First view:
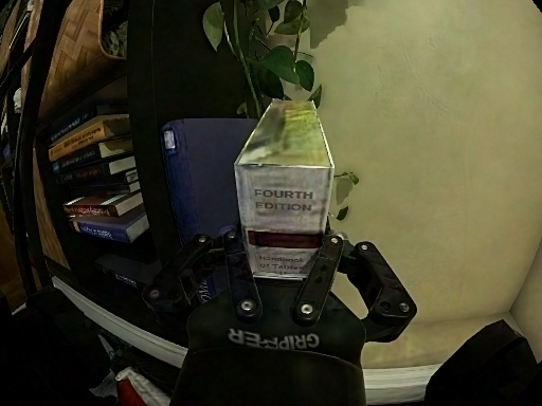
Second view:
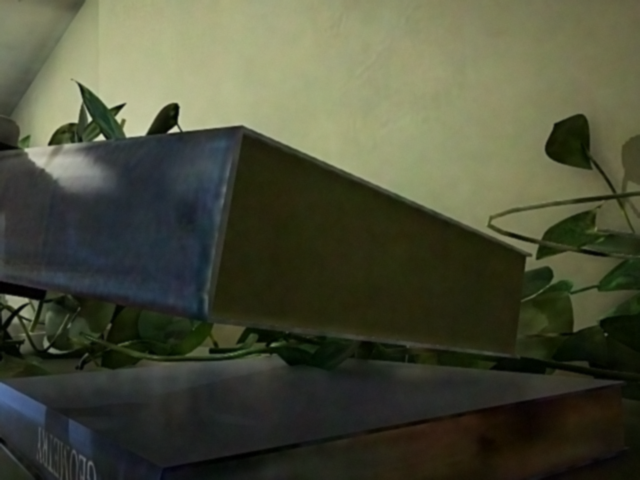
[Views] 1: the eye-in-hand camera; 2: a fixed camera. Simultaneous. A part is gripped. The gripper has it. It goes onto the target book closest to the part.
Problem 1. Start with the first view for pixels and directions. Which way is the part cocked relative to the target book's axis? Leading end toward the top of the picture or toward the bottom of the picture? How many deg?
up, 1°

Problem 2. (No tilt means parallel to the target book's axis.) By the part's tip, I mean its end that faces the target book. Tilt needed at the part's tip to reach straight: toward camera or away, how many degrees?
Away, 11°

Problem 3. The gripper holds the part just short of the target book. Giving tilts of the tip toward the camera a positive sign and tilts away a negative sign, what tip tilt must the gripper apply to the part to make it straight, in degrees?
-11°

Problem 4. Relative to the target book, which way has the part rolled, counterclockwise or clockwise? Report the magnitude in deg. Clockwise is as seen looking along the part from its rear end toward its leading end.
counterclockwise, 15°

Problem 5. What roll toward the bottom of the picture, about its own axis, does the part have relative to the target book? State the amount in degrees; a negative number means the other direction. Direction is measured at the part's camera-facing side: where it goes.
15

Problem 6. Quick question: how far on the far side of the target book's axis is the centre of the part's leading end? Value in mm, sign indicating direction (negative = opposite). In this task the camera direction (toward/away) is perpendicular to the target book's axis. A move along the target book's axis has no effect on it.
-27.5

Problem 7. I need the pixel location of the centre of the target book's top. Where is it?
[246, 218]

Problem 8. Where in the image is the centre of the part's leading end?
[265, 218]

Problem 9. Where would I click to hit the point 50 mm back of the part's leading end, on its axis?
[309, 220]

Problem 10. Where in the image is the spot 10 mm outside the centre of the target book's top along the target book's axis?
[253, 218]

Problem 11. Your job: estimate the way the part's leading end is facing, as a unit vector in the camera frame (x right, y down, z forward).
[-0.99, -0.05, 0.10]

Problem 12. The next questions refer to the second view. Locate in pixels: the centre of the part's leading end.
[208, 309]

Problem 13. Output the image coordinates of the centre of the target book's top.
[266, 380]

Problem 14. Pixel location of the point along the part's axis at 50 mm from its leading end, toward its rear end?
[226, 209]

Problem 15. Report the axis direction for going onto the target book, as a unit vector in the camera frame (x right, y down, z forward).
[0.03, 0.99, -0.10]

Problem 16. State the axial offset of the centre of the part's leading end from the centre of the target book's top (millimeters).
35.6 mm

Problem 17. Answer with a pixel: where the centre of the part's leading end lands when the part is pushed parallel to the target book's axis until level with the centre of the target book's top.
[209, 383]

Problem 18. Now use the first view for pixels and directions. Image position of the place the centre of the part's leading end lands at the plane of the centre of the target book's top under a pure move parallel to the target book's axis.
[237, 217]

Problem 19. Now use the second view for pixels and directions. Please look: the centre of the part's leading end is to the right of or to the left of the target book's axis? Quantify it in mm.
left, 27.5 mm

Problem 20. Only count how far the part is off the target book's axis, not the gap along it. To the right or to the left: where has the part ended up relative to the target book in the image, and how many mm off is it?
To the left, 27.5 mm

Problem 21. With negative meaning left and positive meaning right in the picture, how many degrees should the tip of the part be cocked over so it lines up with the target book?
11°

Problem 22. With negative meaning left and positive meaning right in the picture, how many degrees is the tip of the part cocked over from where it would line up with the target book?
-11°
